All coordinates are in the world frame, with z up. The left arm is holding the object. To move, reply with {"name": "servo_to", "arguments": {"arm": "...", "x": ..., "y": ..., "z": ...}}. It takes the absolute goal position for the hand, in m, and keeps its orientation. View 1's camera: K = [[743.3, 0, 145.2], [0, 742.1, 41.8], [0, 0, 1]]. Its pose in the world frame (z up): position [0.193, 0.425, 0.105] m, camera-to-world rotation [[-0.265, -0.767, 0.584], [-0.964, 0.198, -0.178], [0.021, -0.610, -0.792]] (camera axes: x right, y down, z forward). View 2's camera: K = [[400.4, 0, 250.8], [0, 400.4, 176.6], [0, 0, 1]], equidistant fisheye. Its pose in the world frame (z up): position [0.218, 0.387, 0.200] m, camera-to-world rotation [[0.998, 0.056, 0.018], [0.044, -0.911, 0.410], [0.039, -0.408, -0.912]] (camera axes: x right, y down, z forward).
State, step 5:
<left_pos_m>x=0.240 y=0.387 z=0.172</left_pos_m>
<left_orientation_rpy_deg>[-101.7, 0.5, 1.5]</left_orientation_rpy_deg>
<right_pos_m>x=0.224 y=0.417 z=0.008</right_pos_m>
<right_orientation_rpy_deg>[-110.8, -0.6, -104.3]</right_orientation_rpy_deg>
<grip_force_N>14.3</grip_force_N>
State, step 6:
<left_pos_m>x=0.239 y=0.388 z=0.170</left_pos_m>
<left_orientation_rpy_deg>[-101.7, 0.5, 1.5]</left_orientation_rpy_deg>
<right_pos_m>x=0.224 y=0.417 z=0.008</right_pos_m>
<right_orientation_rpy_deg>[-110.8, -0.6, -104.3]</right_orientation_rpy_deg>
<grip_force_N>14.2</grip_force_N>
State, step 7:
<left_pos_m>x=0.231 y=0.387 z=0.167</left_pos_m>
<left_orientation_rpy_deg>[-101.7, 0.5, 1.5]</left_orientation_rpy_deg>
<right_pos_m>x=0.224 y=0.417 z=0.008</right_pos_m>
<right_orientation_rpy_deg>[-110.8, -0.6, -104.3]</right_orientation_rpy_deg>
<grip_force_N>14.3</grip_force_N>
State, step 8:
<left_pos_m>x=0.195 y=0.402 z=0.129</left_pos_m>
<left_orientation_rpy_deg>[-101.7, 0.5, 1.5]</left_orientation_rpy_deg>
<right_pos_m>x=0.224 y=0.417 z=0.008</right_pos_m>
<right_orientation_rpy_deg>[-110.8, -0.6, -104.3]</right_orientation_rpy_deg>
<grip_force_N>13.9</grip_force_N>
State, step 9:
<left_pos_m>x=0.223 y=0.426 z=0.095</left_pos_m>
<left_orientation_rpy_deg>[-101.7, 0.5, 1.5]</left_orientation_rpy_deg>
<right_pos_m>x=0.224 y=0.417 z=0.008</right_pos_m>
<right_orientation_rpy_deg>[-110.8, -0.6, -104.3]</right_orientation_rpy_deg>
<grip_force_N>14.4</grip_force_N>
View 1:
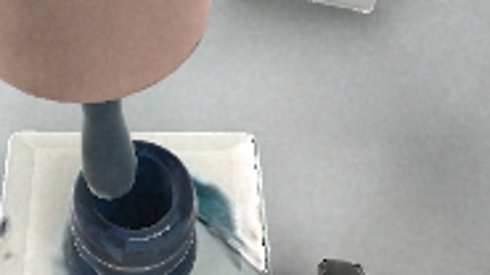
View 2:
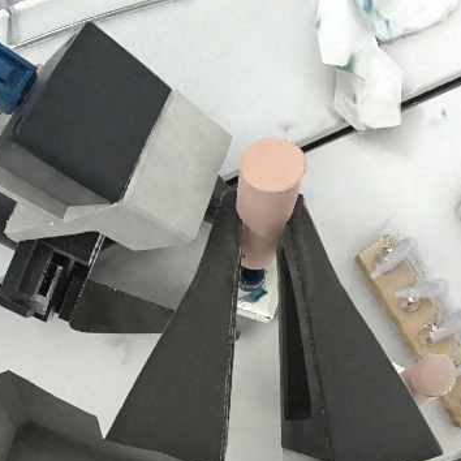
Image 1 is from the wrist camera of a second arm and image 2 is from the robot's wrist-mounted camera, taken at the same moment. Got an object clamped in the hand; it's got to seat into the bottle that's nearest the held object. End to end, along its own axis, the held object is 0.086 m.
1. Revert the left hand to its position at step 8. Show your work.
Now at x=0.223 y=0.426 z=0.095
Move by x=-0.028 y=-0.024 z=0.034
x: 0.223 - 0.028 = 0.195
y: 0.426 - 0.024 = 0.402
z: 0.095 + 0.034 = 0.129
=> {"name": "servo_to", "arguments": {"arm": "left", "x": 0.195, "y": 0.402, "z": 0.129}}
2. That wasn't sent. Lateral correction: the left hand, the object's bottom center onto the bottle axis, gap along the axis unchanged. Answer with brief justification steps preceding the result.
Now at x=0.223 y=0.426 z=0.095
Move by x=0.000 y=-0.002 z=0.000
x: 0.223 + 0.000 = 0.223
y: 0.426 - 0.002 = 0.424
z: 0.095 + 0.000 = 0.095
=> {"name": "servo_to", "arguments": {"arm": "left", "x": 0.223, "y": 0.424, "z": 0.095}}
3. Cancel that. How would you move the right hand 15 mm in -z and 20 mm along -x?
{"name": "servo_to", "arguments": {"arm": "right", "x": 0.204, "y": 0.417, "z": -0.007}}
